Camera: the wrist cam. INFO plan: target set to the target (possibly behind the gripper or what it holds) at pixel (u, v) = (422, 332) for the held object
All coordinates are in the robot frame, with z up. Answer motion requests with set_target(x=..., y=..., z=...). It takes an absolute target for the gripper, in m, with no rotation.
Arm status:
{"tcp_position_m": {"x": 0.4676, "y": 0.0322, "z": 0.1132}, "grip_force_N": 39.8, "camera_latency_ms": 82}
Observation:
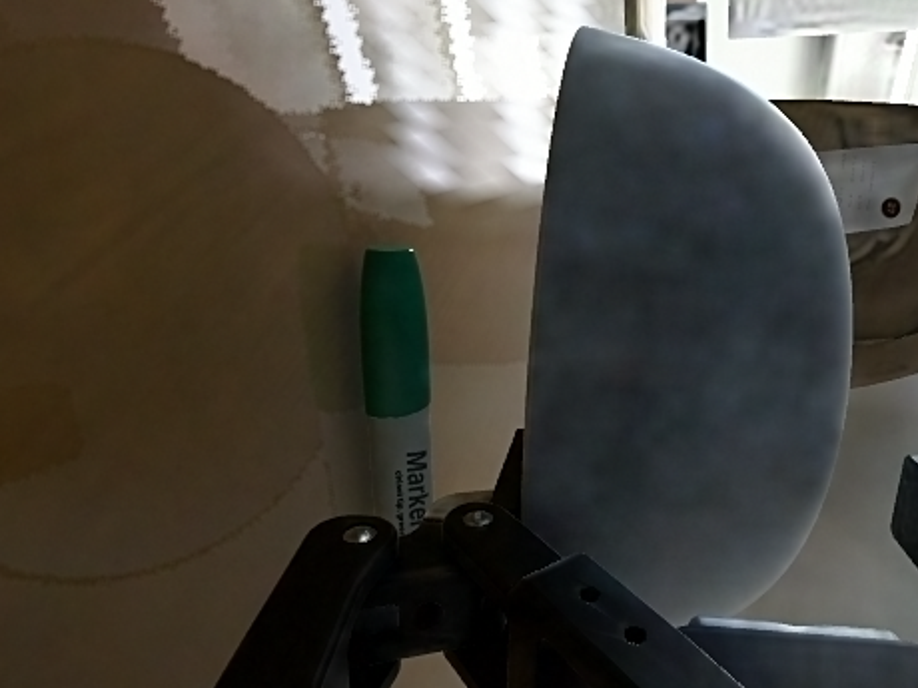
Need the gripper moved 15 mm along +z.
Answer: set_target(x=0.4676, y=0.0322, z=0.1282)
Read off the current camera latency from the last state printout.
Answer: 82 ms
